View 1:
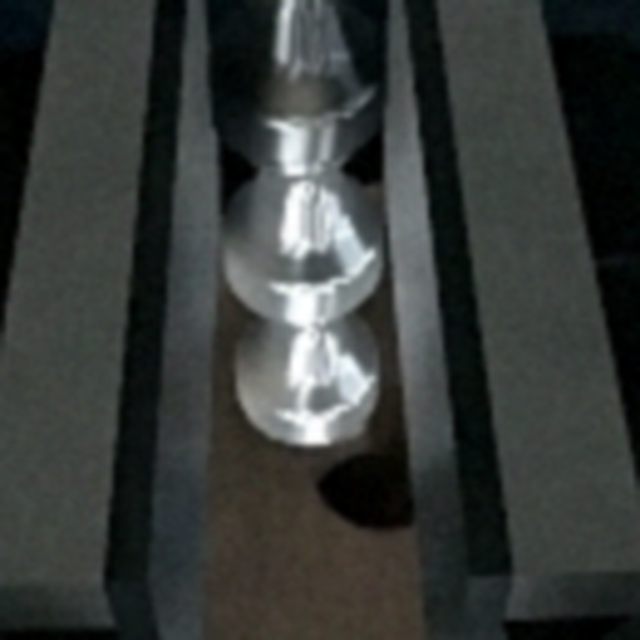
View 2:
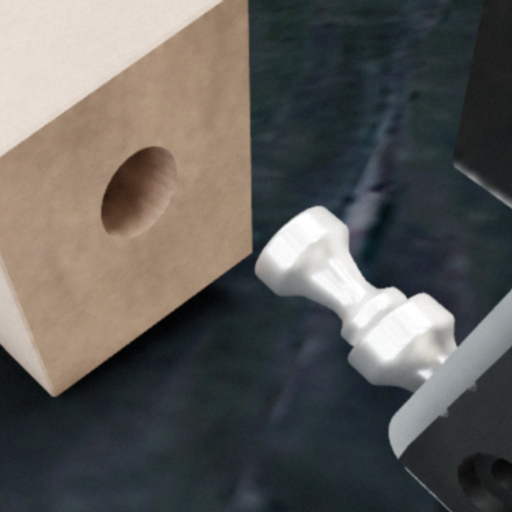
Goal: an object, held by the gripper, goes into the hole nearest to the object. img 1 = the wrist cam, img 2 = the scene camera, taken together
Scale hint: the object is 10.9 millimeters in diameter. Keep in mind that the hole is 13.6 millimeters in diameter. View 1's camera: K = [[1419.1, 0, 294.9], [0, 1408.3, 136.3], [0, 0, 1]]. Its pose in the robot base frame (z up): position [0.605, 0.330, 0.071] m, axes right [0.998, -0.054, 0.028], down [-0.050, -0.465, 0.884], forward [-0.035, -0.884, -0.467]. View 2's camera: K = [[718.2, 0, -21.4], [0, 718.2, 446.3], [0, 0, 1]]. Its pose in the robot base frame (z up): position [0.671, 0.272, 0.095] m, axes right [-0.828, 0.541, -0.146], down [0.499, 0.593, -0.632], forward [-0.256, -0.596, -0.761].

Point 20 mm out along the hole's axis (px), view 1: [392, 388]

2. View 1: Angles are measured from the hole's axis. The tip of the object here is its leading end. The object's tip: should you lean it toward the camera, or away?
away

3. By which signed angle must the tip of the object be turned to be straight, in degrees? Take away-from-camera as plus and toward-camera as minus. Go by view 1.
+13.9°
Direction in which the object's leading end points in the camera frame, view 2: [-0.53, -0.74, 0.40]
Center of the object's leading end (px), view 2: [288, 241]
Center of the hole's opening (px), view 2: [139, 194]
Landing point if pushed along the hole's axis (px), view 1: [309, 457]
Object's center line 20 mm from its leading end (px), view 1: [302, 228]
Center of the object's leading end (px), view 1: [308, 385]
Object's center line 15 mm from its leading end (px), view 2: [377, 320]
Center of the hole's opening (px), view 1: [381, 455]
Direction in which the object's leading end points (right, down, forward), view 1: [0.03, 0.67, 0.75]
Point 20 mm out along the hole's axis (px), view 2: [240, 258]

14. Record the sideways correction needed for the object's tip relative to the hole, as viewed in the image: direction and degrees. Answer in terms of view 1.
Left, 2.1°

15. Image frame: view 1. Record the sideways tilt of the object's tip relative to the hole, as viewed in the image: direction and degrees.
Right, 2.1°

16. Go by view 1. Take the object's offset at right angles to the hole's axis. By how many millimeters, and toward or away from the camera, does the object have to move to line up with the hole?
1 mm away from the camera.

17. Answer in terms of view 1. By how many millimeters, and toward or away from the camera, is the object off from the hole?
1 mm toward the camera.
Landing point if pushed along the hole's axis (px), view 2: [175, 176]
